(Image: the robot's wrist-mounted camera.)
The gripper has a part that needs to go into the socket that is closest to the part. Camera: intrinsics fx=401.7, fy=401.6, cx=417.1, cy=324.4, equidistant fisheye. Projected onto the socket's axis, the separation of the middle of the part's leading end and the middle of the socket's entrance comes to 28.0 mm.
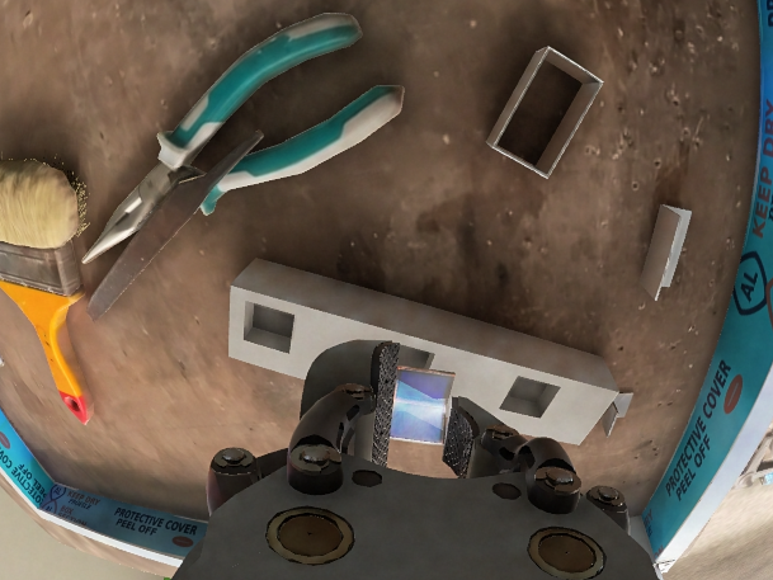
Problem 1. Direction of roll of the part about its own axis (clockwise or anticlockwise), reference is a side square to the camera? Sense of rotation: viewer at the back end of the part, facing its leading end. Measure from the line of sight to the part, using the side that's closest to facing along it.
Clockwise
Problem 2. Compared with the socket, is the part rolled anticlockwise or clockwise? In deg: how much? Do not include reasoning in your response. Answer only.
Anticlockwise, 8 degrees
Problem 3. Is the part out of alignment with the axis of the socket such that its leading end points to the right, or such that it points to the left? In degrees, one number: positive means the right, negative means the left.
0
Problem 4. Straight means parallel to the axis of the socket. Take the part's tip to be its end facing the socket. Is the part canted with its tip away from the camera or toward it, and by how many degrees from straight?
Tip toward the camera, 4°
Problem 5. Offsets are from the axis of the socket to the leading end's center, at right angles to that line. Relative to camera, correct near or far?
Far
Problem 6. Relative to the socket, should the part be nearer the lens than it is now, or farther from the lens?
Farther
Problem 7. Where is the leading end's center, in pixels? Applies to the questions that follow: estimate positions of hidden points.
(422, 387)
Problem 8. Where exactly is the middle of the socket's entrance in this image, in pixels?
(402, 365)
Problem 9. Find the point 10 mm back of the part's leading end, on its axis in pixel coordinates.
(421, 406)
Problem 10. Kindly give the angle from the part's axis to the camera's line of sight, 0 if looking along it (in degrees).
45 degrees
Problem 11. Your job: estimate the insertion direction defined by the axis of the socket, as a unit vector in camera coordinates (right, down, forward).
[0.05, -0.53, 0.85]
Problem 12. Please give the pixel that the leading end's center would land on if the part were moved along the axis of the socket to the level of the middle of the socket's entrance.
(425, 345)
